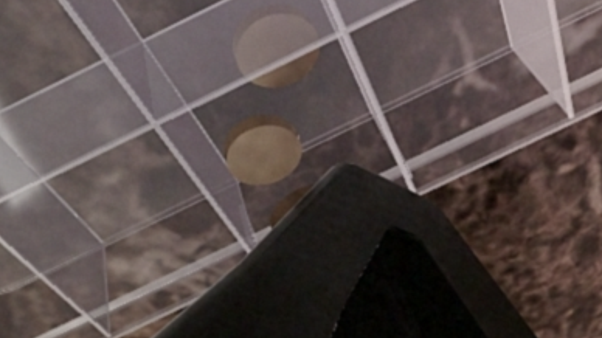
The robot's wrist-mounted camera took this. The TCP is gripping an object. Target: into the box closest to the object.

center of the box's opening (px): (298, 162)
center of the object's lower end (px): (311, 206)
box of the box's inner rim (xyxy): [159, 36, 411, 264]
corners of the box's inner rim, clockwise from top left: (159, 125), (342, 36), (411, 193), (262, 264)
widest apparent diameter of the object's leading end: 88 px
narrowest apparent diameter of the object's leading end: 56 px
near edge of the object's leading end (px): (301, 178)
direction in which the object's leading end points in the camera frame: [-0.26, -0.69, 0.68]
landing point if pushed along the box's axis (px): (306, 193)
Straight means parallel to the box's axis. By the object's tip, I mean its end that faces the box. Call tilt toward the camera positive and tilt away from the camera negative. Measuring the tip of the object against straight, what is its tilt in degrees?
+4°
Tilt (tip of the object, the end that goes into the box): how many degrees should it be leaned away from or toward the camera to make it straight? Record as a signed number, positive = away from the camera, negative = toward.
4°
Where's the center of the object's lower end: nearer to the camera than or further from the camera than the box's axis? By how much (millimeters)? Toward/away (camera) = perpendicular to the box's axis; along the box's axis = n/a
further, 6.0 mm
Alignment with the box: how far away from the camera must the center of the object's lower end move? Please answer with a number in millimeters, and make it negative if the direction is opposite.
-6.0
